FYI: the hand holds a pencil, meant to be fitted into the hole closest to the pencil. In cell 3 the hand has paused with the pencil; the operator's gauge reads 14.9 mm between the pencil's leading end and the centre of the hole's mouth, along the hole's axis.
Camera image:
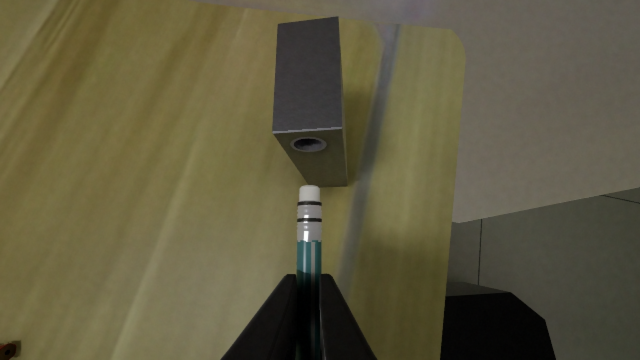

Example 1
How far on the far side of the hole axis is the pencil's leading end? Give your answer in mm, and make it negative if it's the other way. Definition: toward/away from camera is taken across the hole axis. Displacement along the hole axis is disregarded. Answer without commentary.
0
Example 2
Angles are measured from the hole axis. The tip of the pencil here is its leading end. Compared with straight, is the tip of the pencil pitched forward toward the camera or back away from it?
The tip is pitched forward toward the camera.
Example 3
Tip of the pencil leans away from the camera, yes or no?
No
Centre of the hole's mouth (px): (308, 144)
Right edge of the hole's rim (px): (323, 145)
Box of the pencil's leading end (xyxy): [299, 184, 319, 188]
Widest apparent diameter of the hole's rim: 29 px
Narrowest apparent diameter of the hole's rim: 12 px
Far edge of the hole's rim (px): (308, 150)
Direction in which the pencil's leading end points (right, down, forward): [0.00, -0.97, 0.23]
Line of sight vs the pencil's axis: 78°
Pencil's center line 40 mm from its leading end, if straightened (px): (309, 323)
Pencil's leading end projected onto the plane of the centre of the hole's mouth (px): (309, 145)
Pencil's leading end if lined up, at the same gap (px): (308, 186)
